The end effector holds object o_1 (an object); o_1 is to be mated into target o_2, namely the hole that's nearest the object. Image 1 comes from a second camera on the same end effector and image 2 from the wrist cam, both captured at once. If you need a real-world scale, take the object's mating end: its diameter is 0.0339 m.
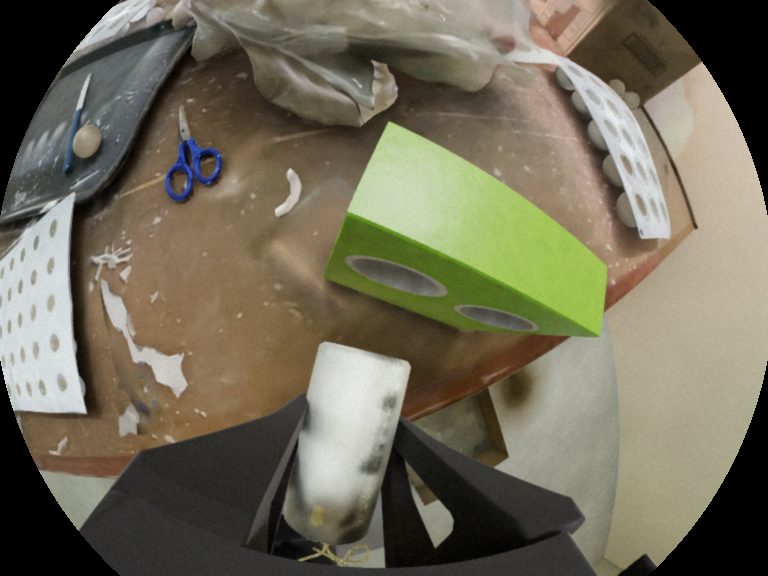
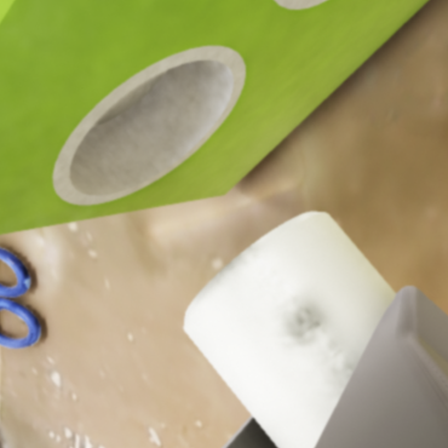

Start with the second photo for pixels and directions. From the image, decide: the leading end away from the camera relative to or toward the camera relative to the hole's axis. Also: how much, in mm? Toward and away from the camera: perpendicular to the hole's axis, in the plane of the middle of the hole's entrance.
away, 0.4 mm
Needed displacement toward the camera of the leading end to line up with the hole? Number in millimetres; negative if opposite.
0.4
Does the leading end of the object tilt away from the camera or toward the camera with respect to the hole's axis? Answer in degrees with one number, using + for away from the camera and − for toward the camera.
8
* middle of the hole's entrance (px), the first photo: (395, 278)
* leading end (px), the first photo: (365, 352)
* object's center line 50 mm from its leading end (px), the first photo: (336, 477)
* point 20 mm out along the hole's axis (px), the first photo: (378, 328)
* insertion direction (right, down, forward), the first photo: [0.32, -0.93, 0.18]
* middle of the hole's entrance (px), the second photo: (158, 133)
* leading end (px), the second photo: (254, 267)
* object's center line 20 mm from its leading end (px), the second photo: (322, 350)
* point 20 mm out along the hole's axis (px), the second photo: (227, 220)
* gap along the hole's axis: 29.8 mm
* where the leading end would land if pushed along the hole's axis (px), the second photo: (151, 140)
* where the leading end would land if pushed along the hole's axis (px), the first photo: (391, 276)
